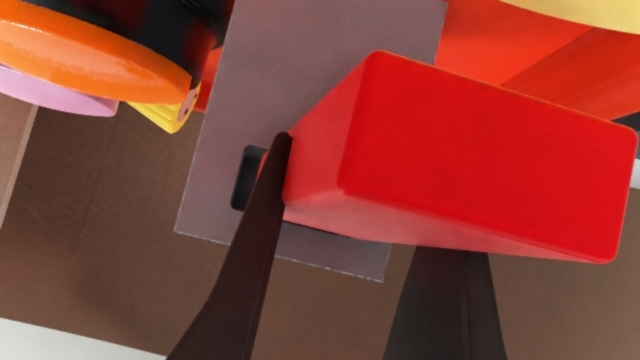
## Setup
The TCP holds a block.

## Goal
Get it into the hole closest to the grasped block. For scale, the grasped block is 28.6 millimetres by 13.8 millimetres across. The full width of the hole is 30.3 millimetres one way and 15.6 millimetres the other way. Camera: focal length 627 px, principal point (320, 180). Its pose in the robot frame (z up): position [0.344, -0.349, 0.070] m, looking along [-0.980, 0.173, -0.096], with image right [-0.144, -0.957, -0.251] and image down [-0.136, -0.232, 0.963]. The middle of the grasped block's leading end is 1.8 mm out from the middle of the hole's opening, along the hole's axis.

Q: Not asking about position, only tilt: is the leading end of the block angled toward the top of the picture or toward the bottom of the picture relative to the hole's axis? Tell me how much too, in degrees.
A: 0 deg
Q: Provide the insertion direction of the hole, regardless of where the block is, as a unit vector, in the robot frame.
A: [-0.96, 0.28, 0.00]
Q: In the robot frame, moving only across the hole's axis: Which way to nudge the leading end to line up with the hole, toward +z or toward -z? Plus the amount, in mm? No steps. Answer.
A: 0 mm
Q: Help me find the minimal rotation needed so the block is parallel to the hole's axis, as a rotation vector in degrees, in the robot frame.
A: [0, -1, 4]
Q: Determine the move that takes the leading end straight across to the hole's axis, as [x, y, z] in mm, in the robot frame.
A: [1.0, 3.4, -0.5]
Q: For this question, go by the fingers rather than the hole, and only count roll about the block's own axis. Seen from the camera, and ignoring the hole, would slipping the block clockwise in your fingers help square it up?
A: No
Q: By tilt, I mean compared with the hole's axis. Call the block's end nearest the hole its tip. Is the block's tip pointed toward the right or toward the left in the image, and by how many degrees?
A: Toward the left, 4°
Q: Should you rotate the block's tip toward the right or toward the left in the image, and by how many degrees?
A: Toward the right, 4°
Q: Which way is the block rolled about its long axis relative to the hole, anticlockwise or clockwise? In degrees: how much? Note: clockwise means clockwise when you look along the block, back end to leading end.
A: 0 deg
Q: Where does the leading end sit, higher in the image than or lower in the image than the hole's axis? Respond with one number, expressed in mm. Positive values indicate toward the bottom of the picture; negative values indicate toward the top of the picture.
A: 1
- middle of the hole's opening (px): (299, 191)
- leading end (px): (314, 197)
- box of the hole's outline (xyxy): [228, 143, 369, 239]
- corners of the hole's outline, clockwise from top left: (245, 143), (369, 175), (353, 239), (228, 208)
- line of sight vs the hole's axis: 6 deg
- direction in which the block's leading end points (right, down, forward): [-0.20, 0.07, 0.98]
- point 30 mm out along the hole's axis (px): (314, 184)
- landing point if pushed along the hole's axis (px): (313, 197)
